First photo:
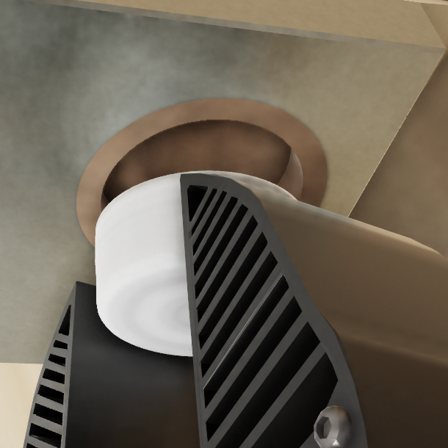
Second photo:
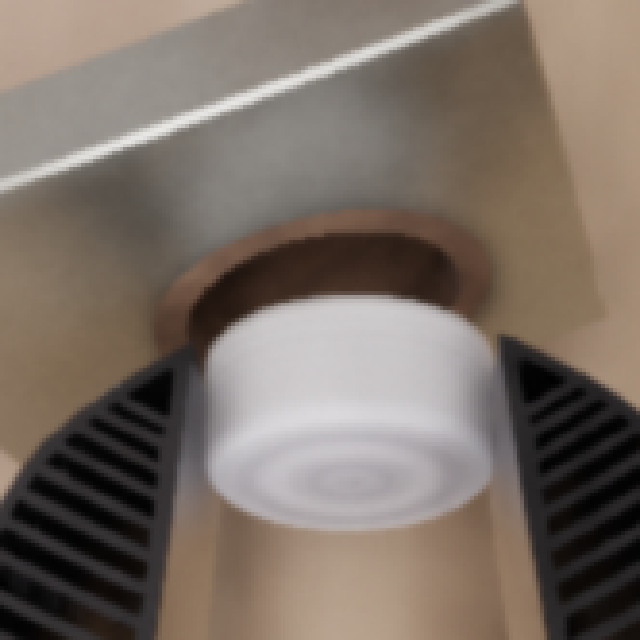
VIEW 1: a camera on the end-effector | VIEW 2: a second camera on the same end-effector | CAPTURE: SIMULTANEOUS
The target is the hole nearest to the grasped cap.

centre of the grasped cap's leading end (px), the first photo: x=200, y=233
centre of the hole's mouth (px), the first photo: x=202, y=198
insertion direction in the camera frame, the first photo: [-0.10, -0.76, 0.64]
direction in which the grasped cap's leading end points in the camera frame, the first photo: [0.01, -0.86, 0.52]
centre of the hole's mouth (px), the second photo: x=325, y=313
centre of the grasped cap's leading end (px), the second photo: x=349, y=369
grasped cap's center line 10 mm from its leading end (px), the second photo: x=350, y=451
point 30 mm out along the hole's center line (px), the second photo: x=381, y=552
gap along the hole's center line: 9.2 mm
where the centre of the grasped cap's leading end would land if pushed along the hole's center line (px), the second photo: x=333, y=300
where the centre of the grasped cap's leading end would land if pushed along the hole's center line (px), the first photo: x=191, y=190
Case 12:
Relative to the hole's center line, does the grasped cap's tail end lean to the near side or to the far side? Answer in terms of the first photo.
far side
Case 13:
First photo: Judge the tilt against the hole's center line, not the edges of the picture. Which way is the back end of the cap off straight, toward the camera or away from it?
Away from the camera, by 8°.
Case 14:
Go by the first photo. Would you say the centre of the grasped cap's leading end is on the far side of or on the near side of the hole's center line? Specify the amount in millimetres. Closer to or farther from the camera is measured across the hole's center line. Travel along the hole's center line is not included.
near side, 2.4 mm
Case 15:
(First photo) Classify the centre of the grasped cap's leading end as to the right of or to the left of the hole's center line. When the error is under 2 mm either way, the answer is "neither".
neither
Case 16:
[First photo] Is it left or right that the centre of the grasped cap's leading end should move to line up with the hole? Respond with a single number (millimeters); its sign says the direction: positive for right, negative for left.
1.3
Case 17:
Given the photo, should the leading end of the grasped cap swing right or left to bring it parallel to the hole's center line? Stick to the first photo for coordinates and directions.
left
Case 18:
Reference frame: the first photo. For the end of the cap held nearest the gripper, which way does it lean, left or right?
left
